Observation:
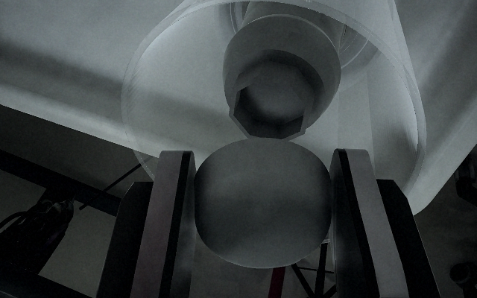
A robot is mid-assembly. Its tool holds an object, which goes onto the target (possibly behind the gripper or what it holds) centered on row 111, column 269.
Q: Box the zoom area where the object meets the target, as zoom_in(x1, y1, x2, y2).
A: zoom_in(140, 28, 410, 298)
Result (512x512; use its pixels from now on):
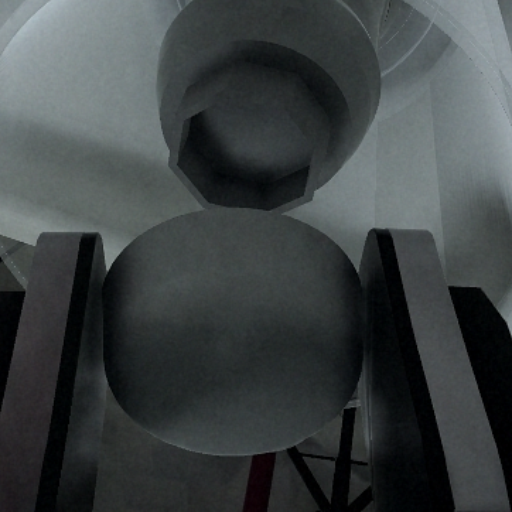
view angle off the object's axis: 45°
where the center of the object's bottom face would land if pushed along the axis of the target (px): (274, 141)

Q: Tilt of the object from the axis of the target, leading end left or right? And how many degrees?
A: left, 11°

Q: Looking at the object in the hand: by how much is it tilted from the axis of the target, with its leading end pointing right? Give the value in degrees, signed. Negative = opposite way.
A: -11
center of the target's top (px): (244, 158)
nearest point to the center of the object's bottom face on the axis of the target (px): (195, 326)
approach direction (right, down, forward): [0.22, -0.64, 0.74]
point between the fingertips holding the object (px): (231, 268)
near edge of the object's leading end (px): (258, 209)
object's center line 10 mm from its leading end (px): (232, 374)
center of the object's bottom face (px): (231, 310)

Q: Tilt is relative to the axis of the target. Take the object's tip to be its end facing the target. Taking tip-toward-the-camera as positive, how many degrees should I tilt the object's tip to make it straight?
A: 3 degrees

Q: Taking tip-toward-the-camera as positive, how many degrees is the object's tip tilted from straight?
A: -3 degrees

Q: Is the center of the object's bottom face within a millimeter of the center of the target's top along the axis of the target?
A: no

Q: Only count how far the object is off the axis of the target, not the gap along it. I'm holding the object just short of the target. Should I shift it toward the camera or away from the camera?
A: I should shift it away from the camera.

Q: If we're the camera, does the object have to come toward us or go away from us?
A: away from us
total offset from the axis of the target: 5.8 mm
